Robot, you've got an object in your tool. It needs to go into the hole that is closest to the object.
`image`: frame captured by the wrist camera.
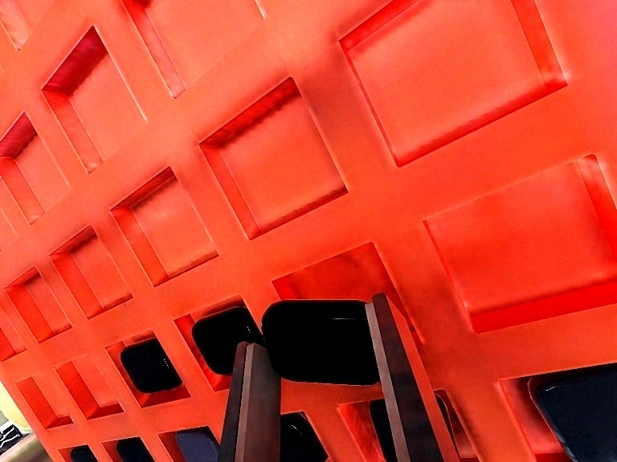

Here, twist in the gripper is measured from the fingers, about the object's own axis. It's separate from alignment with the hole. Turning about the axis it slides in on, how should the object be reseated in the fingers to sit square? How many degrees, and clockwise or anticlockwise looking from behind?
24 degrees anticlockwise
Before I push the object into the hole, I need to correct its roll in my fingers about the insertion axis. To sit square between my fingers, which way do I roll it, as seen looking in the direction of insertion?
Counterclockwise
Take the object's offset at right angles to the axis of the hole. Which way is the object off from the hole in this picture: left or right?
left
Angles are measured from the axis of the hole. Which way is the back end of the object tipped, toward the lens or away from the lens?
Away from the lens
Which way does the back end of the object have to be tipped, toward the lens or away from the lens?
Toward the lens
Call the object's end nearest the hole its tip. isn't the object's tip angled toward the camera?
yes
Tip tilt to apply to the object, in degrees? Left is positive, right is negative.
-12°
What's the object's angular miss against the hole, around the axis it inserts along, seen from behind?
24 degrees clockwise
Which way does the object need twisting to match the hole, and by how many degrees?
Counterclockwise, 24°
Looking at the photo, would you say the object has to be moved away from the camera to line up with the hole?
Yes
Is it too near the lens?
Yes
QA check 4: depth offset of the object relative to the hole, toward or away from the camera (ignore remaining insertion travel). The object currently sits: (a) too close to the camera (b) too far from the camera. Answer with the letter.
a
